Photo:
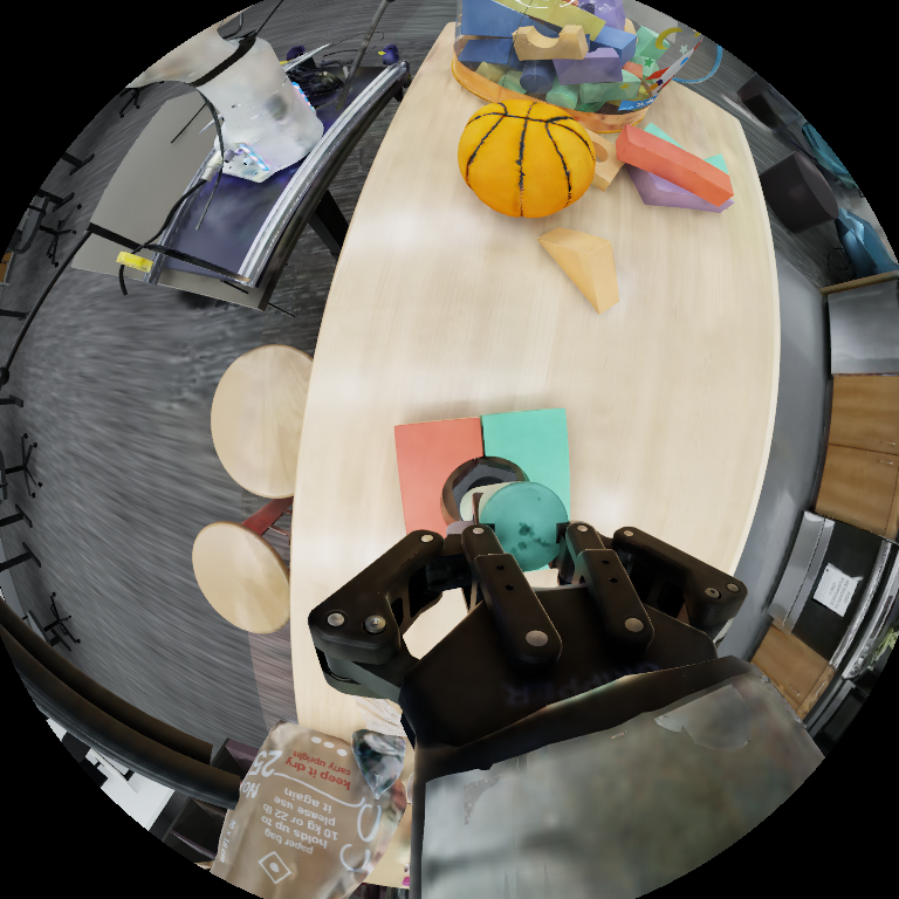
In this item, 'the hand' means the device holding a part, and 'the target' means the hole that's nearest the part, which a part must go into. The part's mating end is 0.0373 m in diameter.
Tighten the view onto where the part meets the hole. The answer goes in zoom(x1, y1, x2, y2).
zoom(390, 450, 570, 630)
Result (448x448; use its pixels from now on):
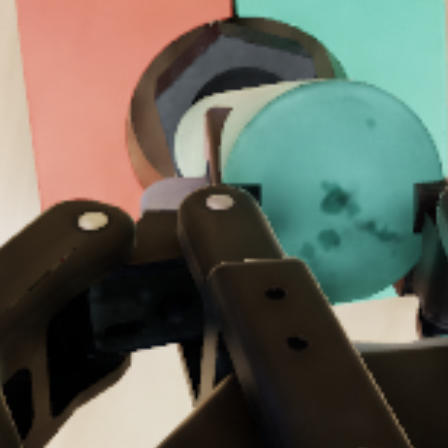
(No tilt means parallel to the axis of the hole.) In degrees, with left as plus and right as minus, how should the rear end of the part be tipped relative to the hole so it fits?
+6°
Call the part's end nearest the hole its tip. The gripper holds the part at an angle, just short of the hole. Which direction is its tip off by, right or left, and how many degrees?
Left, 6 degrees
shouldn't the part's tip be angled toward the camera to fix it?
yes
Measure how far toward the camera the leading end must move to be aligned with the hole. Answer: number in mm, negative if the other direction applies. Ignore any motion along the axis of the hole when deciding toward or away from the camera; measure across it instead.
3
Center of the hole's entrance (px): x=245, y=123
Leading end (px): x=228, y=146
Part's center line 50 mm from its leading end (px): x=248, y=154
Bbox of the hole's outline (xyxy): [187, 66, 302, 178]
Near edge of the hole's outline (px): x=229, y=69
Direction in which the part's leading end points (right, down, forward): [-0.02, 0.12, 0.99]
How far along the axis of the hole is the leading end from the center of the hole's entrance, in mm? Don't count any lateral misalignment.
Can't tell exactly at this size: probably 0 to 18 mm. A closer look would settle it.
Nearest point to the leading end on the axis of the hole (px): x=248, y=131
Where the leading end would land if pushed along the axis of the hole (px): x=226, y=137
